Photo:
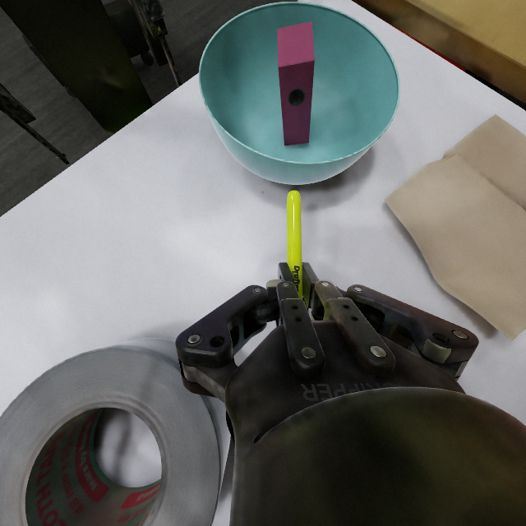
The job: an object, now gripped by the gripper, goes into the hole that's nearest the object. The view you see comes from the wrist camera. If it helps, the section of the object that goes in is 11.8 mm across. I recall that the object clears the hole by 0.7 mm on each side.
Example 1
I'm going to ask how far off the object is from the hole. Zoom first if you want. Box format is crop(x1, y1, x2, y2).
crop(180, 10, 420, 250)
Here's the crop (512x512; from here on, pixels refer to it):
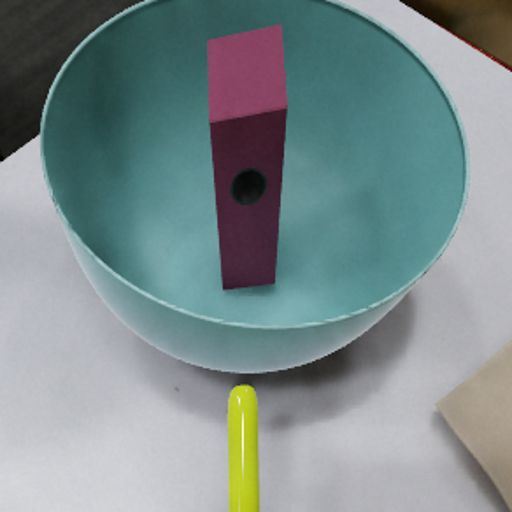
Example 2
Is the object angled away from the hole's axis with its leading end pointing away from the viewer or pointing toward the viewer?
Toward
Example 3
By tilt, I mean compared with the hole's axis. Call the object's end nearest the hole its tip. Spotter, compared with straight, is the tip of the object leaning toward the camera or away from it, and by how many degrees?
Toward the camera, 10°
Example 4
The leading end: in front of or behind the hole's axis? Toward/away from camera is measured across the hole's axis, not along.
Behind
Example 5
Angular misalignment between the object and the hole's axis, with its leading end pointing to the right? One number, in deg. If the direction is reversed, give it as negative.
+1
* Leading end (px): (242, 388)
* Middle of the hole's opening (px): (248, 187)
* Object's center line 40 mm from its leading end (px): (244, 490)
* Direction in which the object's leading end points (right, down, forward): [-0.01, -1.00, 0.05]
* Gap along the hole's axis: 87.2 mm
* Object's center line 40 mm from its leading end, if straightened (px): (246, 486)
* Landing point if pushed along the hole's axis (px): (236, 207)
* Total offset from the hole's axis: 9.6 mm
